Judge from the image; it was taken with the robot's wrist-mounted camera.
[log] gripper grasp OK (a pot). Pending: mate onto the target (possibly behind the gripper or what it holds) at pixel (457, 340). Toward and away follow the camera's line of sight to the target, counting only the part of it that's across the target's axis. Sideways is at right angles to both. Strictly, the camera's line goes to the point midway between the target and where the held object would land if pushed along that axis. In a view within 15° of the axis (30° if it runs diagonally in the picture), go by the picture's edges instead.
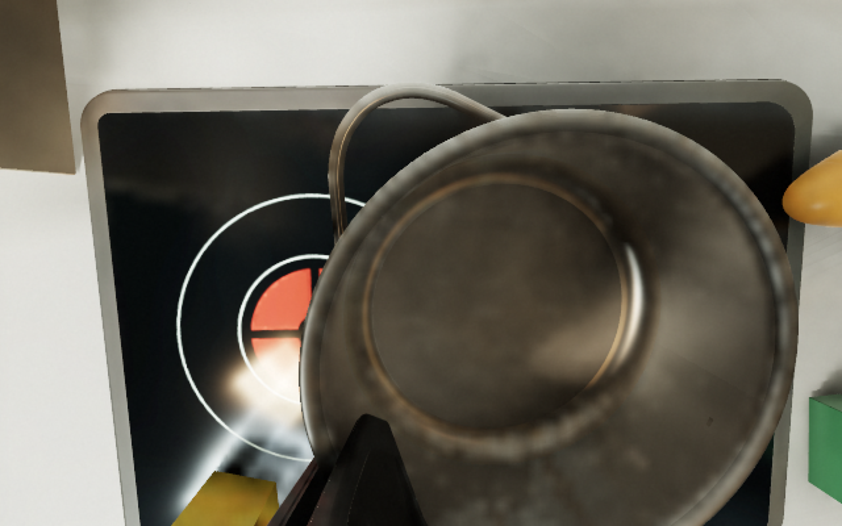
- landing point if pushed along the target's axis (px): x=492, y=304
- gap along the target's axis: 13.6 mm
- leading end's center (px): x=499, y=312
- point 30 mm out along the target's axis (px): x=467, y=366
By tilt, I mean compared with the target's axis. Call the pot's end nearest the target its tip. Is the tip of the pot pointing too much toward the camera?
Yes
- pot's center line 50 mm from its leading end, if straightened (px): x=543, y=358
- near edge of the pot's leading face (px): x=426, y=189
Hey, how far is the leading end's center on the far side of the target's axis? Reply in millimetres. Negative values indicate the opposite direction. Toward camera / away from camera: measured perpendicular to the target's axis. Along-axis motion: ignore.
-4.9
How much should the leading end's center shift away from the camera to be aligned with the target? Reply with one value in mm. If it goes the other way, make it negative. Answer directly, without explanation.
4.9
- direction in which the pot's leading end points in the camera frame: [-0.09, -0.18, 0.98]
